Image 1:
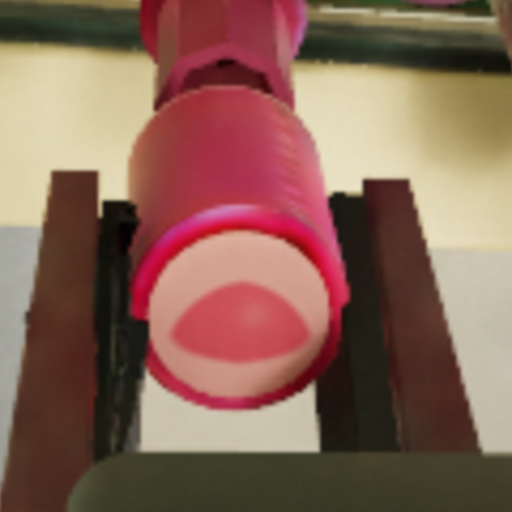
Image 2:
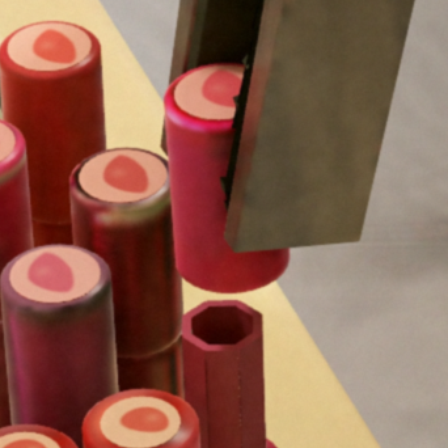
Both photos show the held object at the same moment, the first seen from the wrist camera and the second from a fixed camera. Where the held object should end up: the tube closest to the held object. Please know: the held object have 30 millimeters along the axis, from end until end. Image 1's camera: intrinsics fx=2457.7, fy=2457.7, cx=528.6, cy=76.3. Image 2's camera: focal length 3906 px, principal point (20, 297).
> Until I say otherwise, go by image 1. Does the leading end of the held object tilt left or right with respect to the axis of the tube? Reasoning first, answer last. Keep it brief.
Leading end at (224, 175)
30 mm back along its center line: (239, 314)
If it were straight, that would be at (227, 318)
The difference has a component of 11.6 px right
At about 13.21 px/mm, that's 11.6 / 13.21 = 0.9 mm
Its tail end leans asin(0.9 / 30) = 2° that way, so its leading end points left
Answer: Left

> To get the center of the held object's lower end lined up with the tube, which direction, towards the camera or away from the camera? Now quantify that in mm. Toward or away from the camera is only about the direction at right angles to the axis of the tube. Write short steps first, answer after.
Image 1: leading end at (224, 175), tube at (226, 108)
Image 2: leading end at (232, 261), tube at (221, 324)
Let g be the gap along the axis, d the offset away from image 1's camera, and s the offset to the right in image 1
s ≈ -0.3 mm
In image 1 it looks 5.8 mm out along the axis: 0.34 g + 0.94 d = 5.8
In image 2 it looks 9.3 mm out along the axis: 0.78 g + 0.26 d + 0.57 s = 9.3
Solving: g = 11.5 mm, d = 2.0 mm
Answer: Towards, 2.0 mm
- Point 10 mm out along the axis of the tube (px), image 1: (227, 147)
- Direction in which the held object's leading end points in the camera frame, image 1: [-0.15, -0.32, 0.94]
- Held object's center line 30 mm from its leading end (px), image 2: (222, 93)
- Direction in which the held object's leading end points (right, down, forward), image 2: [0.08, 0.80, 0.60]
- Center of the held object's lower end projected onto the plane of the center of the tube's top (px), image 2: (235, 321)
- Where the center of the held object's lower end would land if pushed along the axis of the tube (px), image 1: (223, 130)
